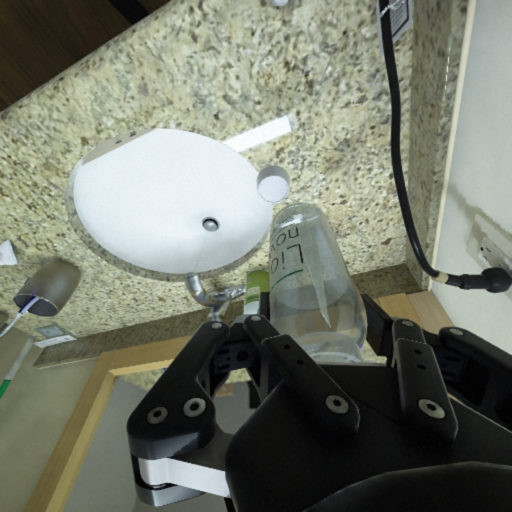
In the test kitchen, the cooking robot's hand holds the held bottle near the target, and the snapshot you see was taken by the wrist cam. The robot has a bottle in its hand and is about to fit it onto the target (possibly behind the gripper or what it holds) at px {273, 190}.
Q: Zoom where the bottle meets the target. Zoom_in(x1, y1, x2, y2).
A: zoom_in(170, 140, 400, 370)
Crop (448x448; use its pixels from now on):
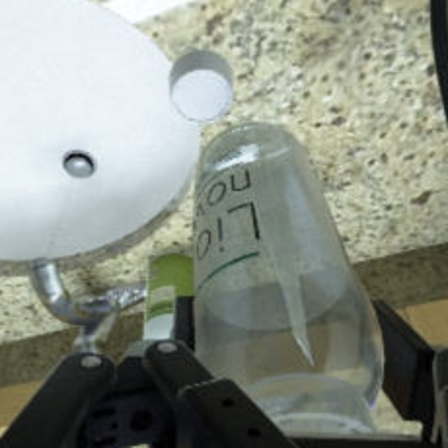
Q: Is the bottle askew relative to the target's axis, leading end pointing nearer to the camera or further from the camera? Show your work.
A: Leading end at [250, 169]
50 mm back along its center line: [261, 231]
If it were straight, that would be at [263, 239]
The difference has a component of 8.0 px nearer to the camera
At about 1.64 px/mm, that's 8.0 / 1.64 = 4.9 mm
Its tail end leans asin(4.9 / 50) = 6° that way, so its leading end points further from the camera
Answer: Further
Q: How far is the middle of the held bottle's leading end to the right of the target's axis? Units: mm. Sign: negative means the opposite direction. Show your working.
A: Leading end at [250, 169], target at [201, 98]
Gap along the axis ≈ 36.7 mm
Pushed straight on, it lands at [243, 129]
Its miss has a component of 37.1 px to the right
Scale that way ≈ 1.84 px/mm
Offset = 37.1 / 1.84 = 20.2 mm
Answer: 20.2
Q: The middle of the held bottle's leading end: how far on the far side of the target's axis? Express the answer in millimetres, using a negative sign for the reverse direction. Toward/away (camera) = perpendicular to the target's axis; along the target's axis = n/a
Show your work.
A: Leading end at [250, 169], target at [201, 98]
Gap along the axis ≈ 36.7 mm
Pushed straight on, it lands at [243, 129]
Its miss has a component of 37.9 px further from the camera
Scale that way ≈ 1.6 px/mm
Offset = 37.9 / 1.6 = 23.7 mm
Answer: 23.7
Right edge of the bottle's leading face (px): [305, 161]
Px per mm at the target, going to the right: 1.9
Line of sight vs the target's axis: 29°
